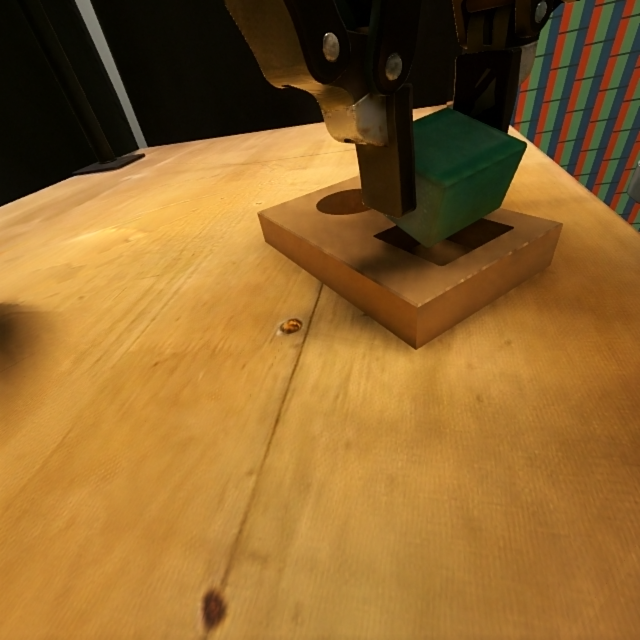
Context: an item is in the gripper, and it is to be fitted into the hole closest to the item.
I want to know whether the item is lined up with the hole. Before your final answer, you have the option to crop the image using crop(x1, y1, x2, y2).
crop(250, 60, 540, 350)
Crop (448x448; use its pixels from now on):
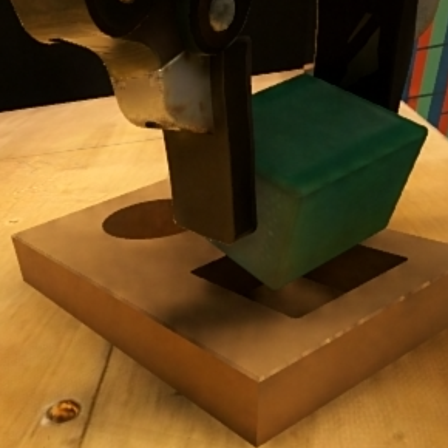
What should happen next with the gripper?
Swing the item's top 10° left and 14° farther from the camera, pivoting on its bottom. Shift the item 4.6 mm right and 1.6 mm closer to the camera. Then guide it straight in.
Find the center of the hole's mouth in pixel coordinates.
(293, 265)
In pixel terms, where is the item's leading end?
(278, 224)
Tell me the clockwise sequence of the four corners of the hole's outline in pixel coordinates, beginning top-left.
(188, 272), (292, 225), (410, 258), (296, 319)
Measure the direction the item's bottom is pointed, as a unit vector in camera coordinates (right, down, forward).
[0.05, 0.57, 0.82]
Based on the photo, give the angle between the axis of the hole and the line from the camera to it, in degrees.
65°
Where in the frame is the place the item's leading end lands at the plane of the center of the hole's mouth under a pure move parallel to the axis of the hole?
(276, 263)
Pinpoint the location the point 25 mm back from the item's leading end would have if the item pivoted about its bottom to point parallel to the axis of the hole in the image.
(283, 118)
